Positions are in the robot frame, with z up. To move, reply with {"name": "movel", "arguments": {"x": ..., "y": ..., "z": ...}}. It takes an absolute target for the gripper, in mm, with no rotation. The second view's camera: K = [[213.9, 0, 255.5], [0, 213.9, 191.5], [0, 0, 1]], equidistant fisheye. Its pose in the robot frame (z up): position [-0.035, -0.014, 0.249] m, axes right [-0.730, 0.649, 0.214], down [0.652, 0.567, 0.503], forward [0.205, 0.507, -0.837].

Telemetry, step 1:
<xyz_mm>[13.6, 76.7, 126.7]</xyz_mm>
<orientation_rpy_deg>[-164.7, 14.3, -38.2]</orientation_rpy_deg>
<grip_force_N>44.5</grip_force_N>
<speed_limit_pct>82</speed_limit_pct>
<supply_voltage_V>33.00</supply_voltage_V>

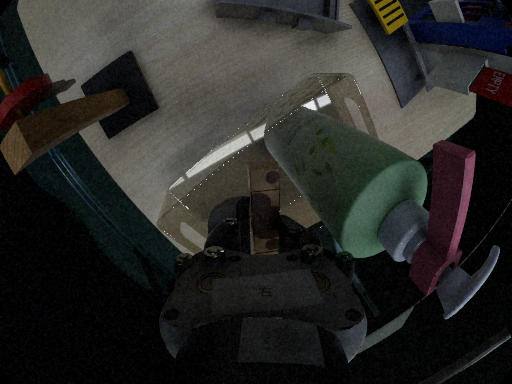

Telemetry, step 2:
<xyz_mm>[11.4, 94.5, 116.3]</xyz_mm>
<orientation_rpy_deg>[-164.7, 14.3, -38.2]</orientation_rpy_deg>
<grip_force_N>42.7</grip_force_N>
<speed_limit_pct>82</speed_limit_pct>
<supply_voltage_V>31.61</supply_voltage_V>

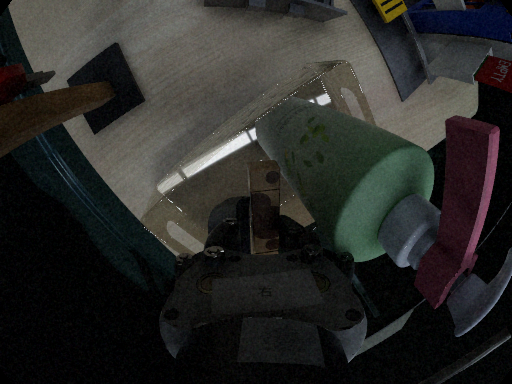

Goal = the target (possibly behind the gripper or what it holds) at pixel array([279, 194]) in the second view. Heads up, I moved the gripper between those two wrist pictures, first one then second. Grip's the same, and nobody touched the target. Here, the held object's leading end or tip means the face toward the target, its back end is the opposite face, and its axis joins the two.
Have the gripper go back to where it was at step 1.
{"name": "movel", "arguments": {"x": 13.6, "y": 76.7, "z": 126.7}}
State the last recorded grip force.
42.7 N
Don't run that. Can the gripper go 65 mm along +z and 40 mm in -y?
{"name": "movel", "arguments": {"x": 11.4, "y": 54.5, "z": 181.3}}
